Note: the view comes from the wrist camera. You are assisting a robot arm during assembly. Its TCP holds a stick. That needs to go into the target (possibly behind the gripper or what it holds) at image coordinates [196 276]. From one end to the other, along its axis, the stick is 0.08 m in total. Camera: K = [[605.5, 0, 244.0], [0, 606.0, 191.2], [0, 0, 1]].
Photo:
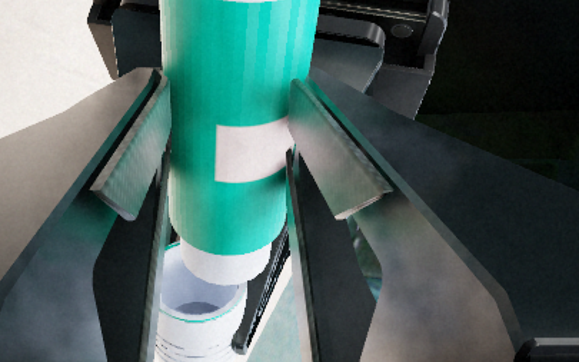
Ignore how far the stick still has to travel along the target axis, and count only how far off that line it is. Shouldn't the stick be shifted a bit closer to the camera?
No
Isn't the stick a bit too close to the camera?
Yes
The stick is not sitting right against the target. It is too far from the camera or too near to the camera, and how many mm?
Too near to the camera, by 3 mm.
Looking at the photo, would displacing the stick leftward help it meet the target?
Yes
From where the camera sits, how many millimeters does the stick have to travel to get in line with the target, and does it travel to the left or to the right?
7 mm, to the left
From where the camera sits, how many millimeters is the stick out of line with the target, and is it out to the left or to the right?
7 mm, to the right
